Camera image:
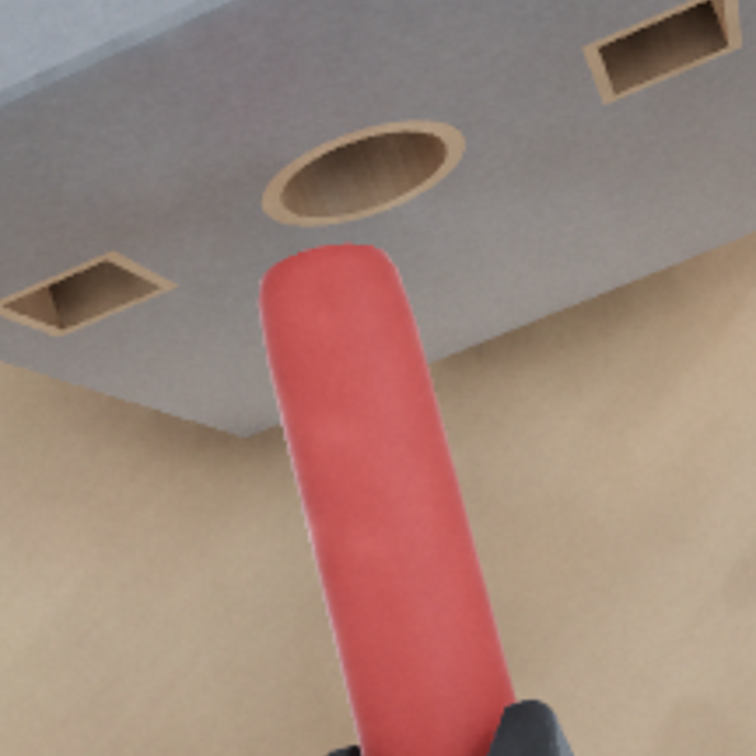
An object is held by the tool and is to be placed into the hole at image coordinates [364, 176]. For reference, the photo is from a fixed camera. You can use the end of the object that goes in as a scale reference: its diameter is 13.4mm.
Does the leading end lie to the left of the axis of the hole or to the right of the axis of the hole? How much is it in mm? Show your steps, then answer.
Leading end at [323, 267], hole at [364, 176]
Gap along the axis ≈ 10.4 mm
Pushed straight in, it lands at [284, 157]
Its miss has a component of 69.0 px to the left
Scale that way ≈ 11.07 px/mm
Offset = 69.0 / 11.07 = 6.2 mm
Answer: 6.2 mm left
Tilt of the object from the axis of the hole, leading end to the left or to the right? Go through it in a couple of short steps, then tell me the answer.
Leading end at [323, 267]
30 mm back along its center line: [408, 602]
If it were straight, that would be at [438, 593]
The difference has a component of 30.9 px to the left
At about 11.85 px/mm, that's 30.9 / 11.85 = 2.6 mm
Its back end leans asin(2.6 / 30) = 5° that way, so its leading end points to the right
Answer: right
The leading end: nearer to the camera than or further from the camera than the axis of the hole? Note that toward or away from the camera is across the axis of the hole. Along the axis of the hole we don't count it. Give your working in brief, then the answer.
Leading end at [323, 267], hole at [364, 176]
Gap along the axis ≈ 10.4 mm
Pushed straight in, it lands at [284, 157]
Its miss has a component of 42.7 px nearer to the camera
Scale that way ≈ 4.53 px/mm
Offset = 42.7 / 4.53 = 9.4 mm
Answer: nearer
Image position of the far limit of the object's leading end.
[332, 289]
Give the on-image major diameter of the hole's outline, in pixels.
174
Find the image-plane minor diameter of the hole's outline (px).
69
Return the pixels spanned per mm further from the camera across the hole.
4.2
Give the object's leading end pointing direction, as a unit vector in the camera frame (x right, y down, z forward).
[-0.25, -0.96, 0.09]
